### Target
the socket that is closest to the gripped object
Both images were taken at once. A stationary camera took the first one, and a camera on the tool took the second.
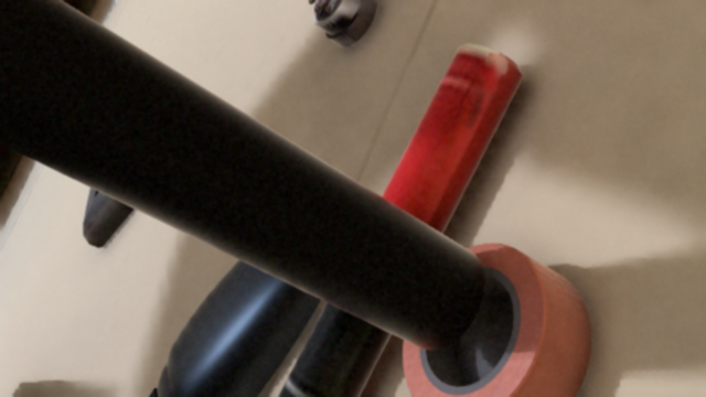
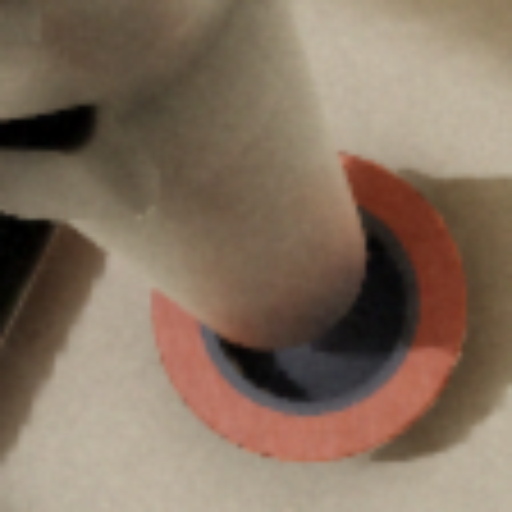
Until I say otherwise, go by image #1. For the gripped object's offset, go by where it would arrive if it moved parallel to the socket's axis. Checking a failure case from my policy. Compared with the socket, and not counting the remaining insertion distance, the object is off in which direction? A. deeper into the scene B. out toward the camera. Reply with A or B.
A
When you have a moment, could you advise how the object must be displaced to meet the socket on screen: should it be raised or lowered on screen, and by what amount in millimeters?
Lowered, 4.4 mm
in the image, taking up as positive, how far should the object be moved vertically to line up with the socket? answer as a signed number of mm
-4.4 mm
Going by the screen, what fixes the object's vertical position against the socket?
Bring it lower
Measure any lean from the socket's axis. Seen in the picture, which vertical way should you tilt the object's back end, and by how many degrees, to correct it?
Down, 2.0°
